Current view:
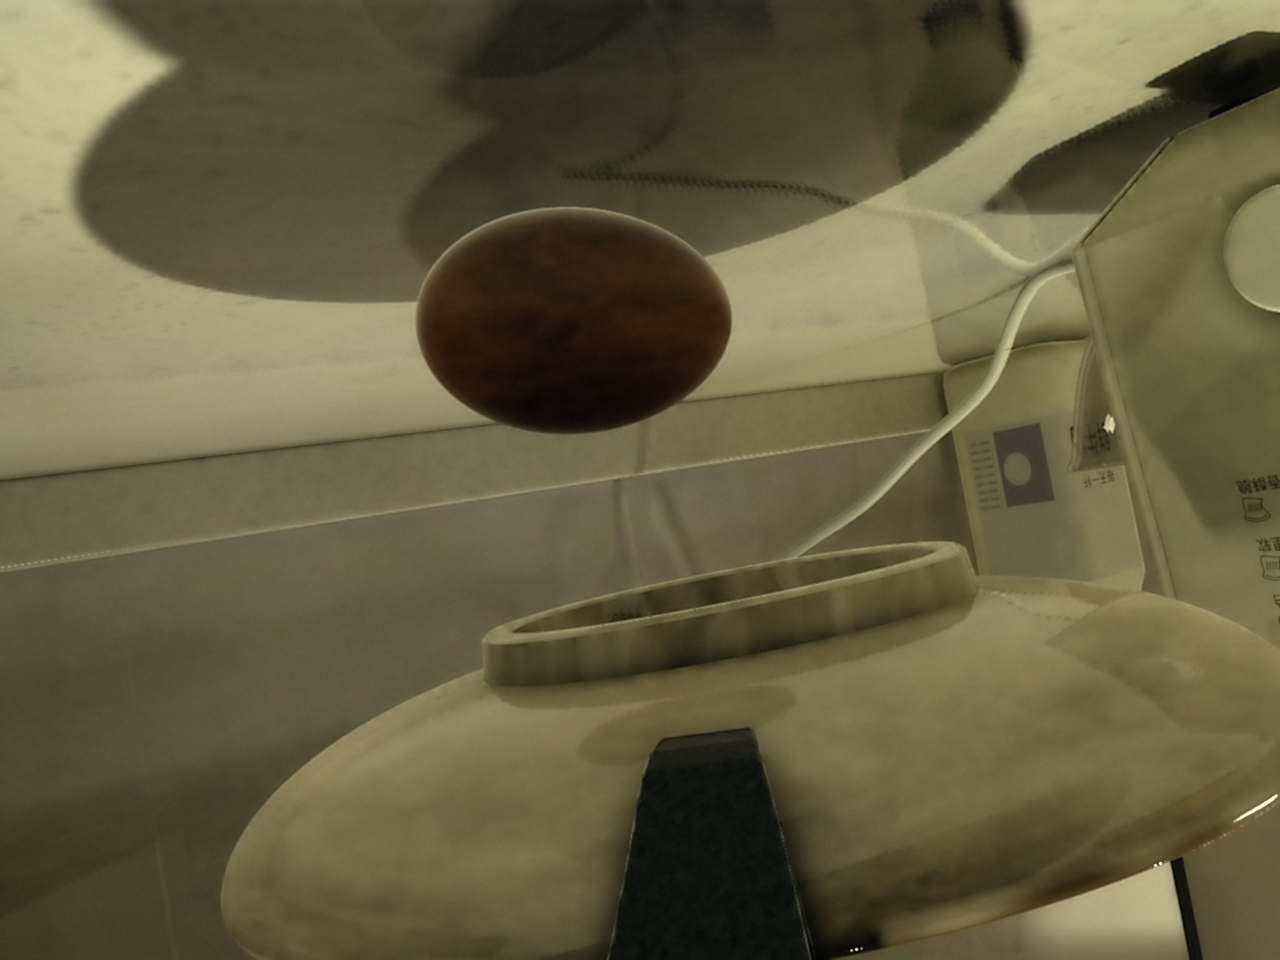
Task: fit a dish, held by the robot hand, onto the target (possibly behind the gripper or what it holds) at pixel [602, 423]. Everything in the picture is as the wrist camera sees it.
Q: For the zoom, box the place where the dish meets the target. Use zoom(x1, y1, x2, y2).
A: zoom(390, 170, 1080, 860)
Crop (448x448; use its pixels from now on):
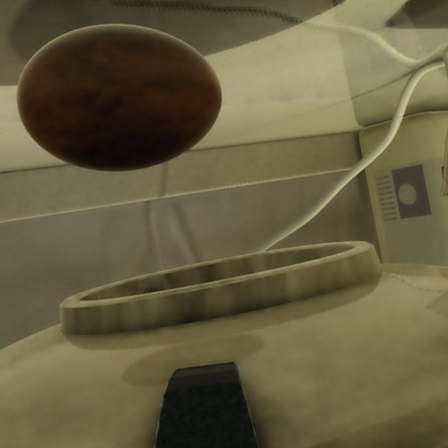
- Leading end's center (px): (215, 268)
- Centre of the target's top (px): (137, 164)
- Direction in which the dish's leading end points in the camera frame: [-0.19, -0.98, 0.04]
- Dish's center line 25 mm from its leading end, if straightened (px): (232, 357)
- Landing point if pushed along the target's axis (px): (194, 151)

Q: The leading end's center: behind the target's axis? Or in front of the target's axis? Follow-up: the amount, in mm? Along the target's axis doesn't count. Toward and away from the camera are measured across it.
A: Unclear from this view: probably between 11.0 mm in front and 1.0 mm behind. A closer look or another angle would help.

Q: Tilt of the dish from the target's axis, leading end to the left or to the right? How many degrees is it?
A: Left, 1°

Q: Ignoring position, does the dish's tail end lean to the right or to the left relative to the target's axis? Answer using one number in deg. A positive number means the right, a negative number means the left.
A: 1
